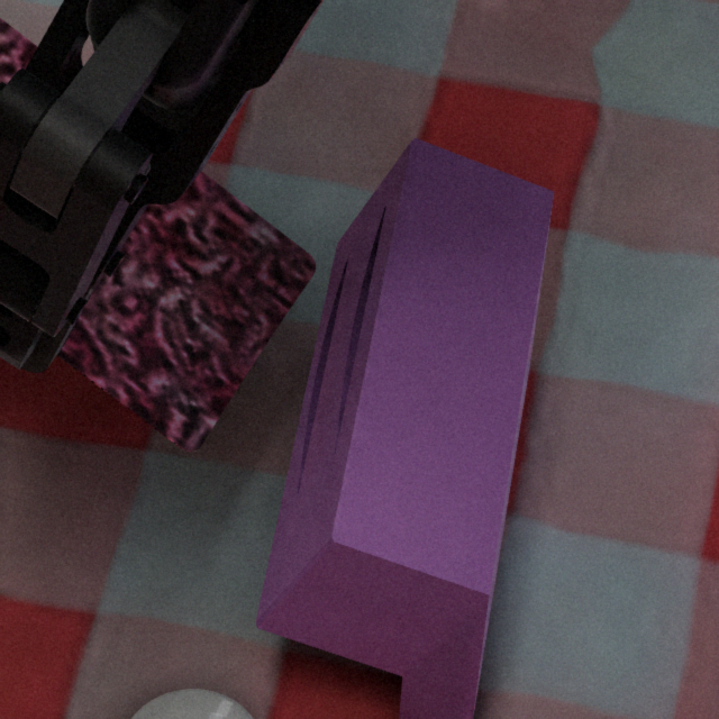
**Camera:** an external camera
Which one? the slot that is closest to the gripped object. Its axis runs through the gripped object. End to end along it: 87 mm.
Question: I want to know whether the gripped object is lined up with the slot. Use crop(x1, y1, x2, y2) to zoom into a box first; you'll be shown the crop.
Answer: crop(70, 90, 480, 500)
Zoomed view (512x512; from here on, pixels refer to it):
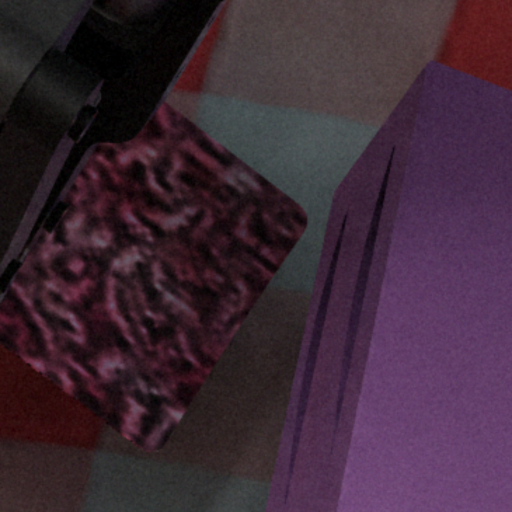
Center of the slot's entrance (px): (310, 363)
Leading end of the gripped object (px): (233, 338)
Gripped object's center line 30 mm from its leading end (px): (85, 225)
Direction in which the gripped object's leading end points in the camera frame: [0.79, 0.60, 0.13]
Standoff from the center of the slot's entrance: 13.4 mm
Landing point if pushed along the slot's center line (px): (309, 365)
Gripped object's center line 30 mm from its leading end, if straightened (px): (59, 276)
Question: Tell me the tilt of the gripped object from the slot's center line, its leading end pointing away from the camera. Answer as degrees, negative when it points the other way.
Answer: -4.6
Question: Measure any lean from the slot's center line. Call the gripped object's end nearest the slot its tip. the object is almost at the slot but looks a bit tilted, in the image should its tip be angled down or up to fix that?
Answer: its tip should be angled up.
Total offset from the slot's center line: 0.5 mm
